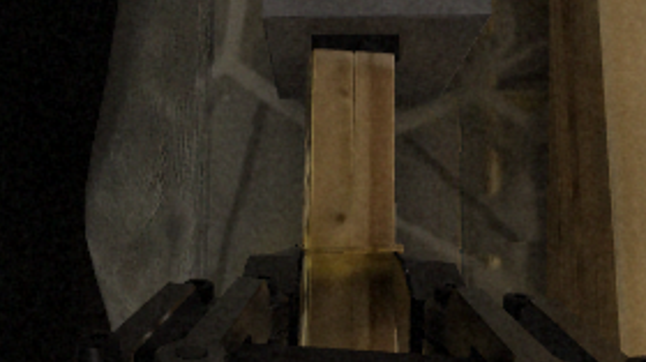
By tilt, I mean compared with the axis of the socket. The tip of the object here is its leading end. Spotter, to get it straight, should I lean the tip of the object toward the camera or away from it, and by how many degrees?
Toward the camera, 2°
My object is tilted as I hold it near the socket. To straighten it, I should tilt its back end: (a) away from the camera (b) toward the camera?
a
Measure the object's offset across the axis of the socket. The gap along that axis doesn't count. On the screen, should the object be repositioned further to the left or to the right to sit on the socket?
It should be repositioned further to the right.
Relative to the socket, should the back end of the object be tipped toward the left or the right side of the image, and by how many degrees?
Toward the right side, 2 degrees
